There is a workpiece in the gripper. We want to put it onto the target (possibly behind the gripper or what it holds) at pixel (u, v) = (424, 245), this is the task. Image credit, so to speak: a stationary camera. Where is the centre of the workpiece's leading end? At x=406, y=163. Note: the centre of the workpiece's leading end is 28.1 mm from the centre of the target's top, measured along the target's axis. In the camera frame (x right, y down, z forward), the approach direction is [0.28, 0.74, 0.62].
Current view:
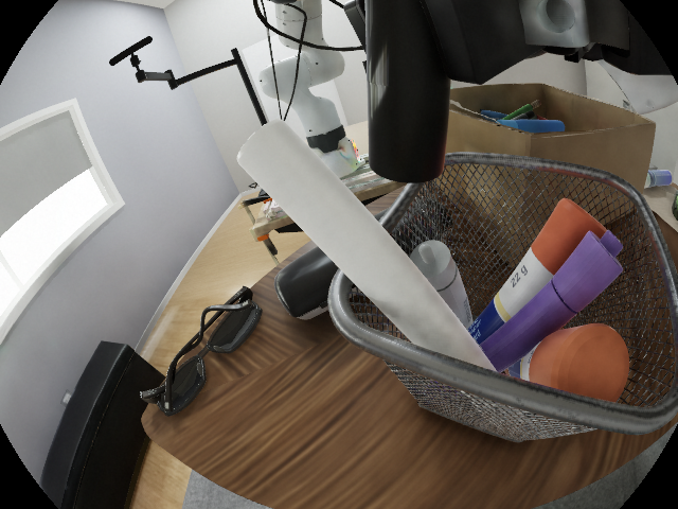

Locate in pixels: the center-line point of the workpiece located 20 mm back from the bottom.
x=408, y=83
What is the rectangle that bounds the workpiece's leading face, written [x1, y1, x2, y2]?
[368, 147, 443, 183]
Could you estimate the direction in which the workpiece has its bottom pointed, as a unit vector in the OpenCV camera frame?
[0.10, 0.67, 0.74]
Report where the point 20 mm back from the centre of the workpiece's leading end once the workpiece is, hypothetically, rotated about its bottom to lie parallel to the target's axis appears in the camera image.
x=388, y=83
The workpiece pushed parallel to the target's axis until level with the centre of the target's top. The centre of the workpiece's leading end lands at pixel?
x=419, y=249
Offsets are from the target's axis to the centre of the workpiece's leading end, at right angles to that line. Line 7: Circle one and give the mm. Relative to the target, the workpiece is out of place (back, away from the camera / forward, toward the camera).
Forward, toward the camera, 1 mm
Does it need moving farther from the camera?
Yes.
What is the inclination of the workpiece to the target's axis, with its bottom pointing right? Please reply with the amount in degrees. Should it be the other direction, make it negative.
-12
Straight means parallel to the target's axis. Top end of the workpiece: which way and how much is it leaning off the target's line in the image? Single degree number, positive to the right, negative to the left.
12°
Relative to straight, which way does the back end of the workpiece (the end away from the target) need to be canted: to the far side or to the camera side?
Far side
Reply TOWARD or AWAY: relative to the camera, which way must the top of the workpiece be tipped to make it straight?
AWAY
